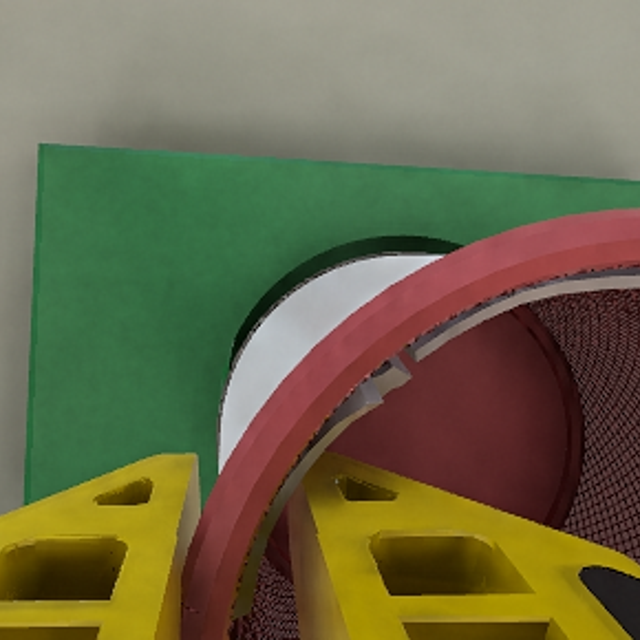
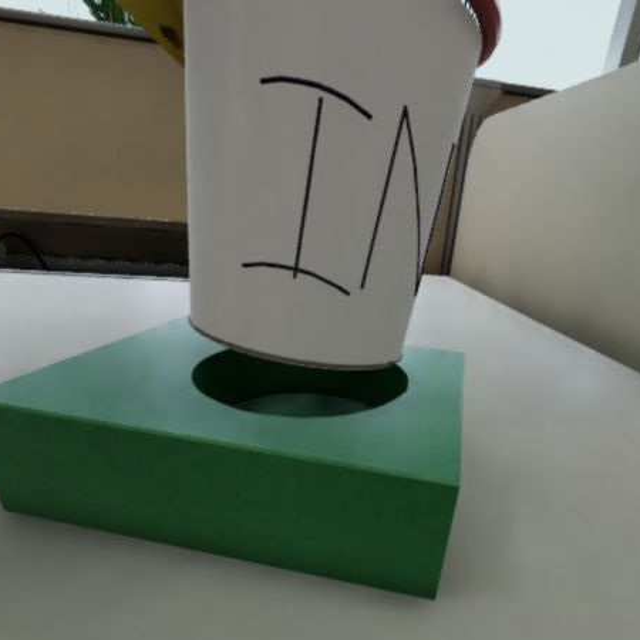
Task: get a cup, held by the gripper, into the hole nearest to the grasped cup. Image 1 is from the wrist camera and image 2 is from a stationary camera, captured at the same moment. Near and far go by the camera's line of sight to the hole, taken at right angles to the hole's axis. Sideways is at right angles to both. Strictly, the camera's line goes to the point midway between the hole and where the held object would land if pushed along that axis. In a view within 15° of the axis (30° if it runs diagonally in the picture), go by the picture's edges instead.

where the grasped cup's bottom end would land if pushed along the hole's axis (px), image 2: x=300, y=371
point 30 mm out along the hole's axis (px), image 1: x=419, y=463
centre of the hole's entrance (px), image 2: x=304, y=371
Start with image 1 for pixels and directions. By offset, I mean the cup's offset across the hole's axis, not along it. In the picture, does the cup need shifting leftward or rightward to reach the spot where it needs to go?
It needs shifting rightward.
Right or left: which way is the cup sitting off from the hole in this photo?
left
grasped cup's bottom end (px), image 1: x=401, y=436
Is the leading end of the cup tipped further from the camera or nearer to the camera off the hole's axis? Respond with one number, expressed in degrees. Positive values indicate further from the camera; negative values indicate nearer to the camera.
1
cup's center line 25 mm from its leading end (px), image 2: x=309, y=268
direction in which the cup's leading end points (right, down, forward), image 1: [-0.02, -0.01, 1.00]
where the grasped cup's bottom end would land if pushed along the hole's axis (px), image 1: x=393, y=417
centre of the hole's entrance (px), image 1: x=399, y=416
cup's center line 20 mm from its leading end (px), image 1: x=427, y=463
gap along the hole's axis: 13.5 mm
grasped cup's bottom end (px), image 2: x=300, y=337
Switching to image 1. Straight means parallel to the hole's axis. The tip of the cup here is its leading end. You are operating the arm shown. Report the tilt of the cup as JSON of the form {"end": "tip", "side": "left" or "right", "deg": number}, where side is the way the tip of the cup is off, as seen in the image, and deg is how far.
{"end": "tip", "side": "left", "deg": 8}
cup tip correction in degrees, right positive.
8
